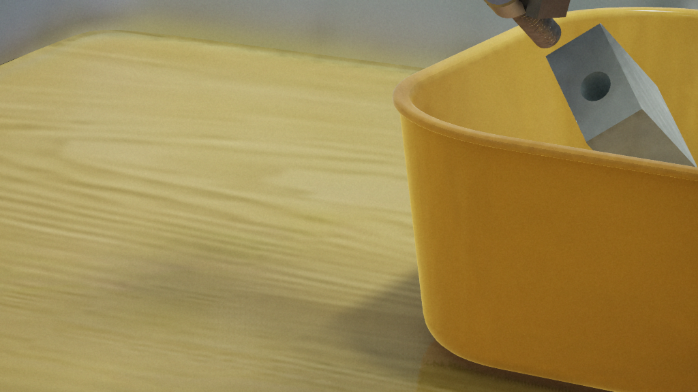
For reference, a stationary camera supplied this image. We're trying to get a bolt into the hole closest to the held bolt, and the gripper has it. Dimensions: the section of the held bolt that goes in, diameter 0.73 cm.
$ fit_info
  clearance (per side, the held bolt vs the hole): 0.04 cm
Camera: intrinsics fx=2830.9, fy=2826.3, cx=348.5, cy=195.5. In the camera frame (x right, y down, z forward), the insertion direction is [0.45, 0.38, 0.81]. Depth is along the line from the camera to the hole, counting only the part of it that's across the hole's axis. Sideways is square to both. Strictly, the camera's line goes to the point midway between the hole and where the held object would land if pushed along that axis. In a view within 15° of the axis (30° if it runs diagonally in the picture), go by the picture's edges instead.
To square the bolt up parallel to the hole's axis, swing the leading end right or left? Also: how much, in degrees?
1° right
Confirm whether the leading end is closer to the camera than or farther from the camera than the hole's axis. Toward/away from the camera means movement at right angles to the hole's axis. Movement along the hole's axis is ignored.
farther
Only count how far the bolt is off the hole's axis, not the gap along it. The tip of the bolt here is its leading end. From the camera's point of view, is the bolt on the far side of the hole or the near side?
The far side
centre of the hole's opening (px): (595, 86)
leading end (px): (548, 35)
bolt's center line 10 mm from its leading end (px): (532, 18)
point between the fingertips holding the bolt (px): (513, 0)
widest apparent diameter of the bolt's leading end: 30 px
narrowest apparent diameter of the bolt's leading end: 24 px
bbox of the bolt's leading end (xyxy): [534, 22, 562, 49]
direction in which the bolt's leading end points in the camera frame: [0.44, 0.38, 0.81]
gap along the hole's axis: 17.0 mm
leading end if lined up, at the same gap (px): (568, 58)
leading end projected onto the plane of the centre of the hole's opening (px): (575, 64)
